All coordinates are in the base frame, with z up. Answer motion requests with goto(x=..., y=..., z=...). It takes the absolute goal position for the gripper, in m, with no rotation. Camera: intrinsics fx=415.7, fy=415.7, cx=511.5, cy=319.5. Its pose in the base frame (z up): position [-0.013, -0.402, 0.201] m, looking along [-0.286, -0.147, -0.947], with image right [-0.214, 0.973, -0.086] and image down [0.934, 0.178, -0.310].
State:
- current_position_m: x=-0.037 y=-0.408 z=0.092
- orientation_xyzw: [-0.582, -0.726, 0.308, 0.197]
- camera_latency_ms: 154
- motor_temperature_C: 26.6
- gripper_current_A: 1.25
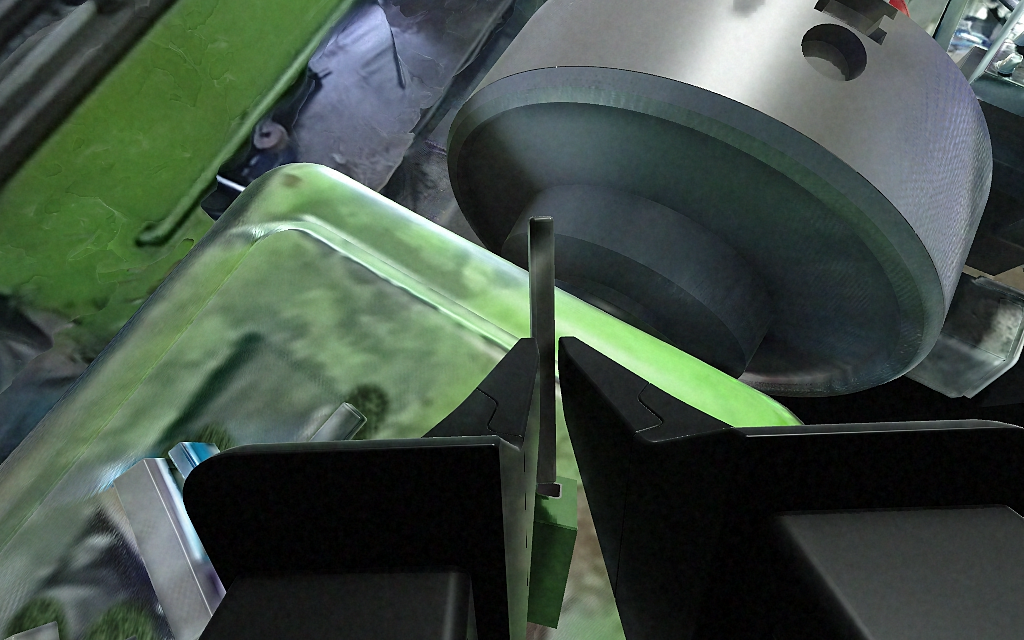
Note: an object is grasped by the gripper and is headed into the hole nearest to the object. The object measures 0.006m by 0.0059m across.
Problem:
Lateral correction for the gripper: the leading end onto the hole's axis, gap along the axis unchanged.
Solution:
goto(x=-0.039, y=-0.406, z=0.089)
